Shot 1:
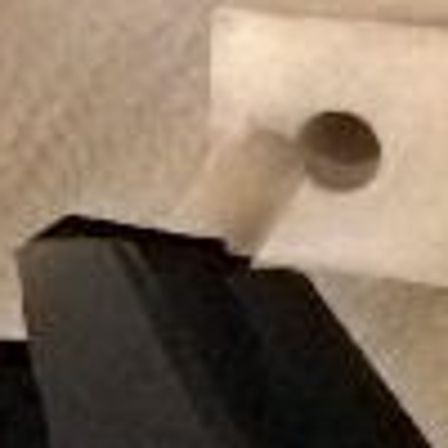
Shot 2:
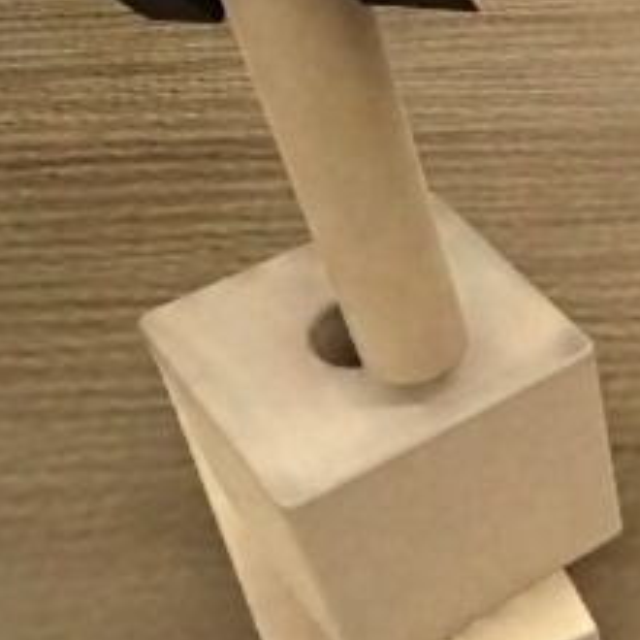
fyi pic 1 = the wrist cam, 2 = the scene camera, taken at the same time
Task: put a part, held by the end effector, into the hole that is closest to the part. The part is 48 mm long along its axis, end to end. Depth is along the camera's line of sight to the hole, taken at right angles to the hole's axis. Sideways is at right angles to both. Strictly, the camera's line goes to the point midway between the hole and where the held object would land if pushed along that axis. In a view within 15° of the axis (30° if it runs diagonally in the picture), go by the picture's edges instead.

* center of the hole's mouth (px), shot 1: [337, 153]
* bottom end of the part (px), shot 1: [264, 166]
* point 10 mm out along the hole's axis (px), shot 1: [315, 191]
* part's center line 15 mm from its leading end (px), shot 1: [223, 223]
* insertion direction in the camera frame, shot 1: [0.29, -0.45, 0.85]
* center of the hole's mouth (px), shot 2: [363, 327]
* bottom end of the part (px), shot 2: [416, 348]
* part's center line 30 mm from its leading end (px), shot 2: [320, 62]
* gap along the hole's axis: 2 mm
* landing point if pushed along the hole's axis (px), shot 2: [421, 365]
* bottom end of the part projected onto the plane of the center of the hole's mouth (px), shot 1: [269, 158]
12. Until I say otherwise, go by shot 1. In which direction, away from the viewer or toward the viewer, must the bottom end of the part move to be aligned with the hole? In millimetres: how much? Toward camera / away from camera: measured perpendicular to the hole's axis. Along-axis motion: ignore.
toward, 5 mm
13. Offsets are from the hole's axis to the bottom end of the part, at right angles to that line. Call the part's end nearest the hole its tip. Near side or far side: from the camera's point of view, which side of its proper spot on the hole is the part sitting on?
Far side
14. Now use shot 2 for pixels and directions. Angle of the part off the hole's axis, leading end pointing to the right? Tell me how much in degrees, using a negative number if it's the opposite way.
1
